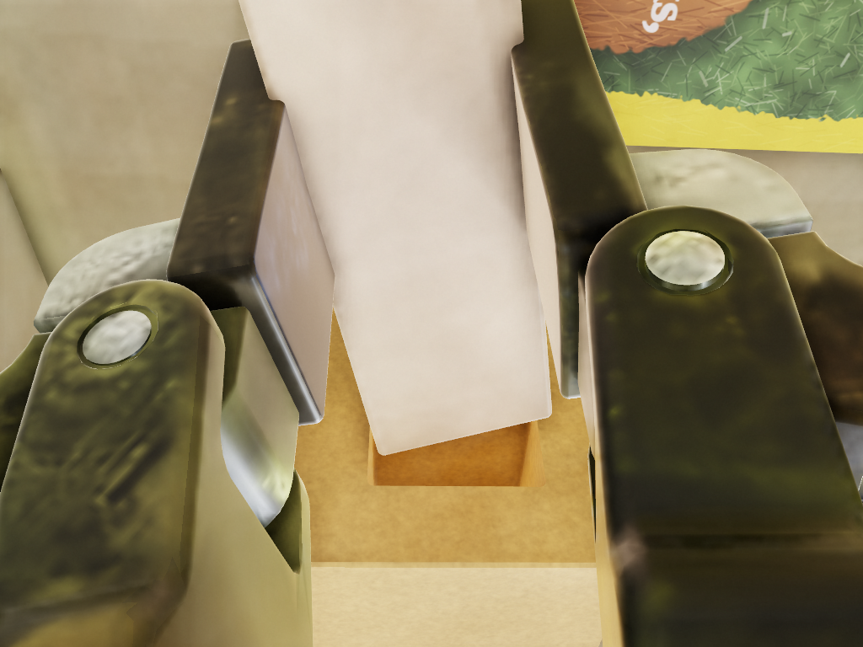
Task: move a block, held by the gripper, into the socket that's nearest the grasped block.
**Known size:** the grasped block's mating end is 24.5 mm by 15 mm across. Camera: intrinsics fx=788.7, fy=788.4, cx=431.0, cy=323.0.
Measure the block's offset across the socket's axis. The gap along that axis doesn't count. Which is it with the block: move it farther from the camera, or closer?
Move it closer to the camera, 1.8 mm.
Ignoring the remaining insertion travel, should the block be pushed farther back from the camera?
No.
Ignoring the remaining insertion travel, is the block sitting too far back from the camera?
Yes.
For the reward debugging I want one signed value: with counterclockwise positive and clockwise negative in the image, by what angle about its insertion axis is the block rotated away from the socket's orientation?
9°
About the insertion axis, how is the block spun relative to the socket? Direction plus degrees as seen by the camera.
CCW 9°
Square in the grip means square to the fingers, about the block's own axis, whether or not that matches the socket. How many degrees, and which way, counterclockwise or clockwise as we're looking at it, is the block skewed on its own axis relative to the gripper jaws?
9 degrees counterclockwise
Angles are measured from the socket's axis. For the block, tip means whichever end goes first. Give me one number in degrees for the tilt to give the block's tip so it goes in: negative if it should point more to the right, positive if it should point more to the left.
+11°
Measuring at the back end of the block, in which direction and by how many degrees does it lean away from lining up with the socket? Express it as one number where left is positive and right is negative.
+11°
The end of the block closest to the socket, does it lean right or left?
It leans right.
